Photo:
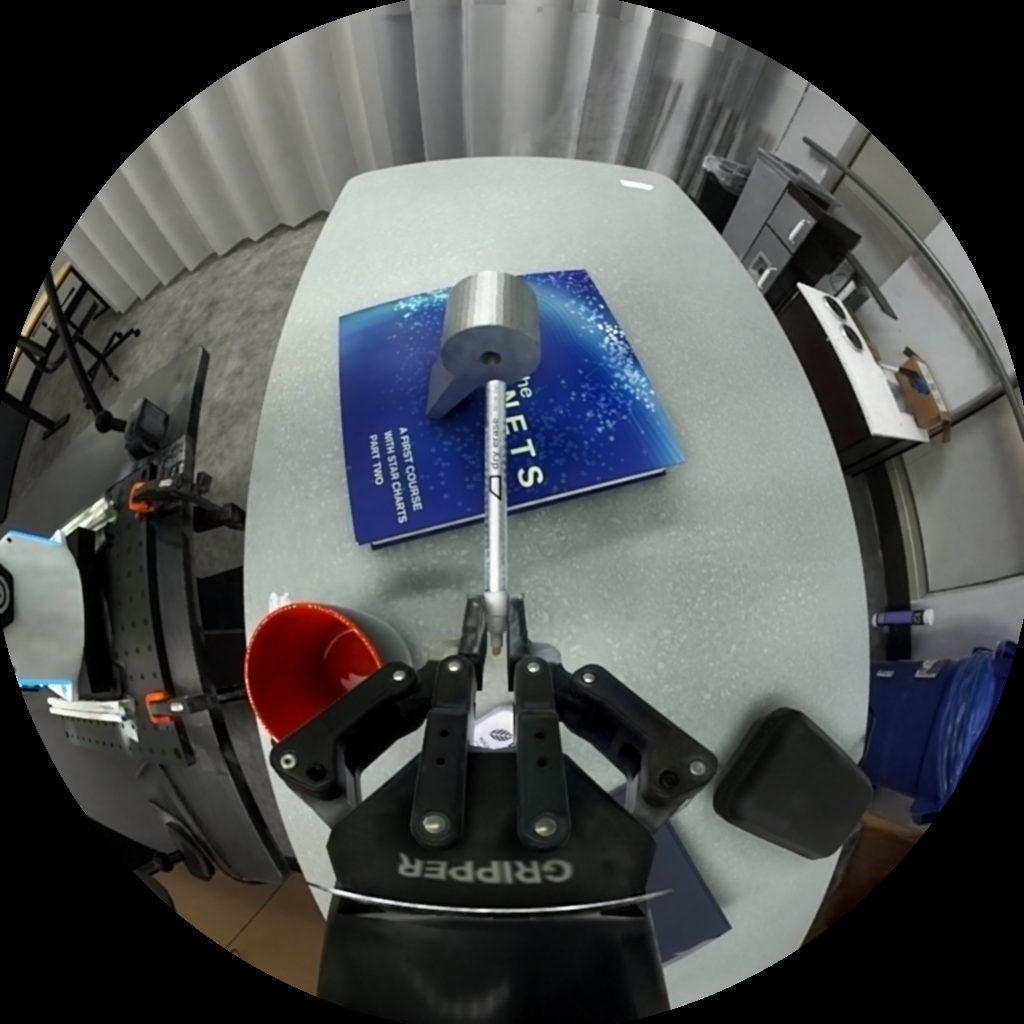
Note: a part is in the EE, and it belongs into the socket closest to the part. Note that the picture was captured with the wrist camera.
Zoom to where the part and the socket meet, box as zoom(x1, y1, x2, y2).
zoom(430, 320, 570, 460)
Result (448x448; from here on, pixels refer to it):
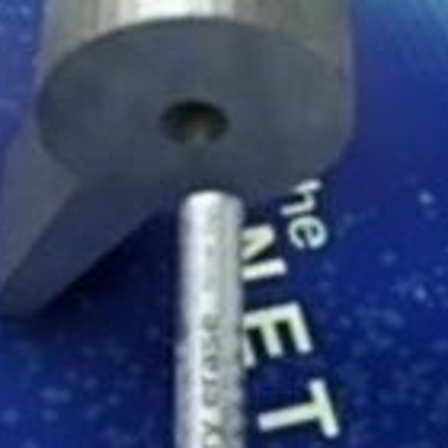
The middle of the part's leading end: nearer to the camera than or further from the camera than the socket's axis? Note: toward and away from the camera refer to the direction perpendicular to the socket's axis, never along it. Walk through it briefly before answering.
Leading end at (211, 204), socket at (193, 123)
Gap along the axis ≈ 18.8 mm
Pushed straight in, it lands at (213, 110)
Its miss has a component of 12.9 px nearer to the camera
Scale that way ≈ 3.8 px/mm
Offset = 12.9 / 3.8 = 3.4 mm
=> Nearer
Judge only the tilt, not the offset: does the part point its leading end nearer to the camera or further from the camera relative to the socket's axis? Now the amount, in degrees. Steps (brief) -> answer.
If it were straight, the part would be seen about 55° from end-on
It's seen about 63° from end-on
Its tail end leans 63 - 55 = 8° further from the camera, so its leading end points nearer to the camera
=> 8 degrees nearer
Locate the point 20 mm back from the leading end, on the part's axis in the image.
(210, 325)
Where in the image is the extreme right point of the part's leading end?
(243, 205)
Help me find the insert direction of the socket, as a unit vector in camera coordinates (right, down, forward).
[-0.01, -0.97, 0.25]
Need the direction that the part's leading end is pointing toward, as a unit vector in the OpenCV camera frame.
[-0.01, -0.99, 0.11]
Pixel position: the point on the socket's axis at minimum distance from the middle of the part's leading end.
(190, 216)
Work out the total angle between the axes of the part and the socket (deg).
8
